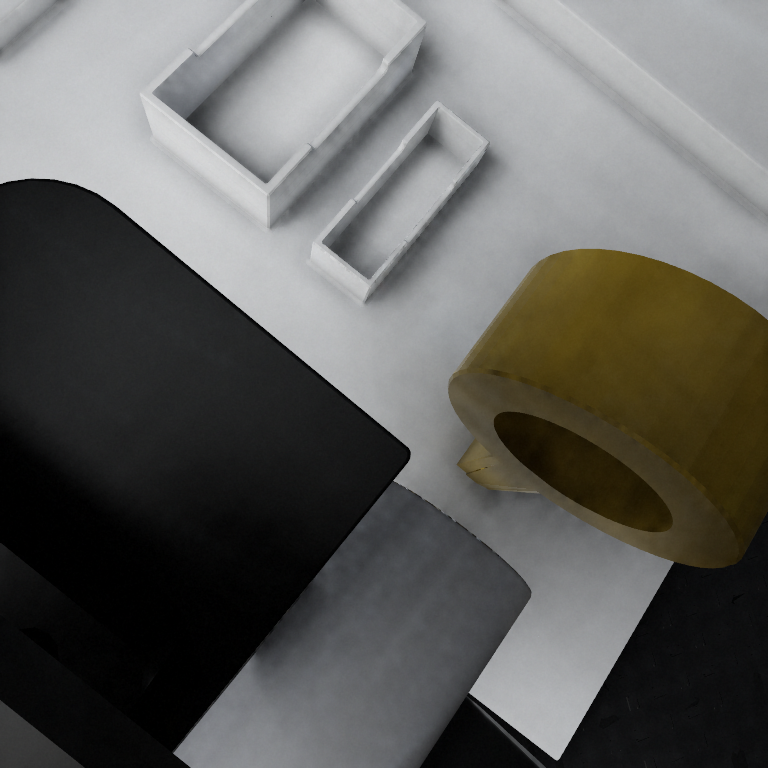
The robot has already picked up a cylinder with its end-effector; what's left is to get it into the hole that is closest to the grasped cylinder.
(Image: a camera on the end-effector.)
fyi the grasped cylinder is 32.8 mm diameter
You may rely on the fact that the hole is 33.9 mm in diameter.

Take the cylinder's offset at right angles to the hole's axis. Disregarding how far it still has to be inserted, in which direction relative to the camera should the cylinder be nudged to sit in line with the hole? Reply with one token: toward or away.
toward
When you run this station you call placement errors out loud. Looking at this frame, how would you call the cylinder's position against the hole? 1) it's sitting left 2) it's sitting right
1
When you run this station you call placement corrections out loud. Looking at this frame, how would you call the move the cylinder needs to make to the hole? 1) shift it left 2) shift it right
2
